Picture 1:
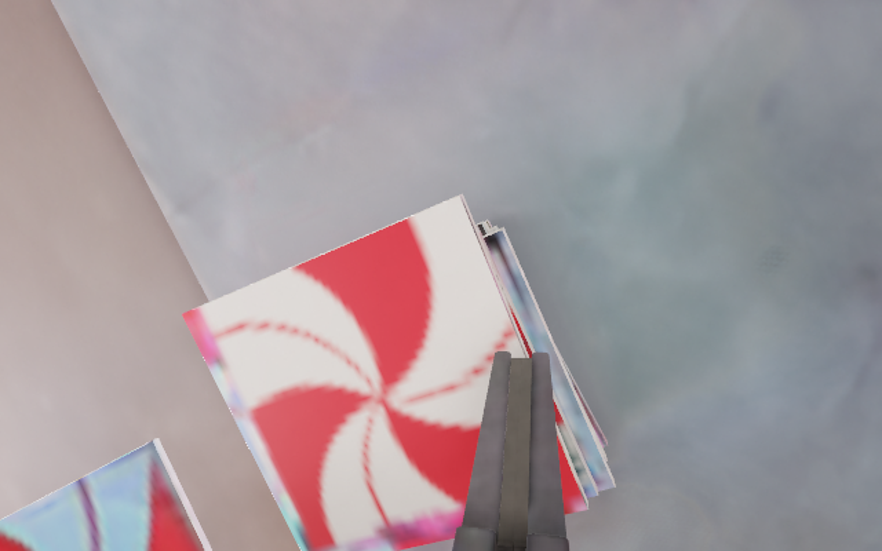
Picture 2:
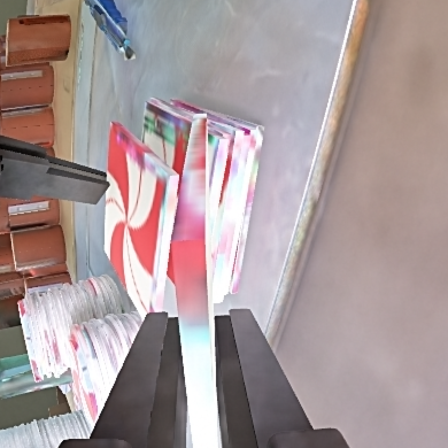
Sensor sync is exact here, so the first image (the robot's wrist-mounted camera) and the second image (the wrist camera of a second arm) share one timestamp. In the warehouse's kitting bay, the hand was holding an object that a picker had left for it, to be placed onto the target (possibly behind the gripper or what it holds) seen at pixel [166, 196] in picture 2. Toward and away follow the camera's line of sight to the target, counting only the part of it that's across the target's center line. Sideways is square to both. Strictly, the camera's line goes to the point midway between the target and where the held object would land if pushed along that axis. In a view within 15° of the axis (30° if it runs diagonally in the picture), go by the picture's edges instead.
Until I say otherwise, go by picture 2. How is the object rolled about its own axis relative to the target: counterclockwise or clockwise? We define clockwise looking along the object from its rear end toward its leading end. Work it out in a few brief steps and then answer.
Across its leading end, its midline runs from (131, 286) to (142, 142)
Matched to the target, that would run from (132, 288) to (141, 141)
So it's rolled about 2° clockwise
So: clockwise

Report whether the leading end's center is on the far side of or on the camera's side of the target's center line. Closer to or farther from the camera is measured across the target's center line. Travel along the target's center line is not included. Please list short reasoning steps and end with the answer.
Picture 2: leading end at (135, 221), target at (166, 196)
Picture 1: leading end at (379, 400), target at (411, 414)
Let g be the gap along the axis, d the offset away from picture 2's camera, and s the offset downward in picture 2
s ≈ 13.1 mm
In picture 2 it looks 20.0 mm out along the axis: 0.92 g + 0.4 d - 0.01 s = 20.0
In picture 1 it looks 1.0 mm out along the axis: 0.54 g - 0.82 d - 0.19 s = 1.0
Solving: g = 18.4 mm, d = 7.9 mm
So: far side

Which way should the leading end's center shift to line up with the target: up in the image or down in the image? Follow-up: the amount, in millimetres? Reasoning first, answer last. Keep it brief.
Leading end at (135, 221), target at (166, 196)
Gap along the axis ≈ 18.4 mm
Pushed straight on, it lands at (163, 217)
Its miss has a component of 21.0 px down in the image
Scale that way ≈ 1.61 px/mm
Offset = 21.0 / 1.61 = 13.0 mm
So: up, 13.0 mm
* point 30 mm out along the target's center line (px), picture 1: (384, 464)
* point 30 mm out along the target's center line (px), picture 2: (119, 201)
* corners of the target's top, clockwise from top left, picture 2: (144, 100), (220, 138), (193, 310), (134, 233)
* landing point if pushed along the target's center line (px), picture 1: (396, 376)

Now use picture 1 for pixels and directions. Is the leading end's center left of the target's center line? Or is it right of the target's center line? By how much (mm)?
left, 11.5 mm

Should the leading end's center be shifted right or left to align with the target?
right
